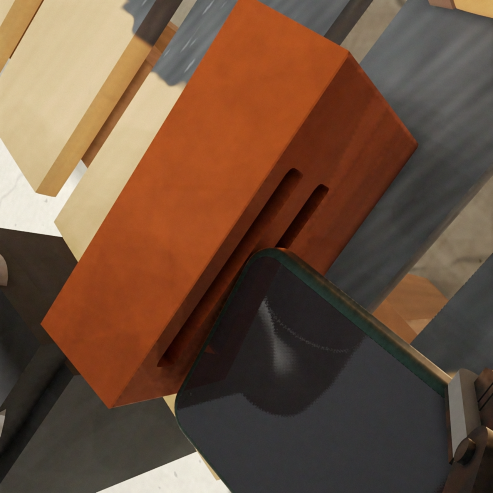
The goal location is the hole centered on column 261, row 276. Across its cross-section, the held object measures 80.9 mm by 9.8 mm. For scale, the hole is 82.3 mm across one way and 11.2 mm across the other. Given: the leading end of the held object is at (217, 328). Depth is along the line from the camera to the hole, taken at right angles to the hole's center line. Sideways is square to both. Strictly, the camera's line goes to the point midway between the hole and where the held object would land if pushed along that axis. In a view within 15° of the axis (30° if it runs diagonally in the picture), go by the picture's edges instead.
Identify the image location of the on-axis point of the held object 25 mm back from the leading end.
(262, 373)
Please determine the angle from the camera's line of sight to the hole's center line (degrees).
67°
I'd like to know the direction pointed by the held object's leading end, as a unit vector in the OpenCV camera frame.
[-0.65, -0.55, 0.53]
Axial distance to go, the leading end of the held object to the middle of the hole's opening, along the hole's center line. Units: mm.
1.8 mm
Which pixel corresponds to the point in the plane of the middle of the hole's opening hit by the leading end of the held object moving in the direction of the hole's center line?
(214, 324)
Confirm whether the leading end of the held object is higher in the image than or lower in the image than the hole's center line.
lower
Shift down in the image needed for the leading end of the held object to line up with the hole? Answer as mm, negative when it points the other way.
-24.8
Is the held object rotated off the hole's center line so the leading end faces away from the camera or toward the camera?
away
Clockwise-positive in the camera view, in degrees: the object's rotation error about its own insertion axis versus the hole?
-9°
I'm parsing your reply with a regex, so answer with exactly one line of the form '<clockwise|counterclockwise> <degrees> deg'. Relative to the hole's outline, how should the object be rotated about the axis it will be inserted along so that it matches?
clockwise 9 deg
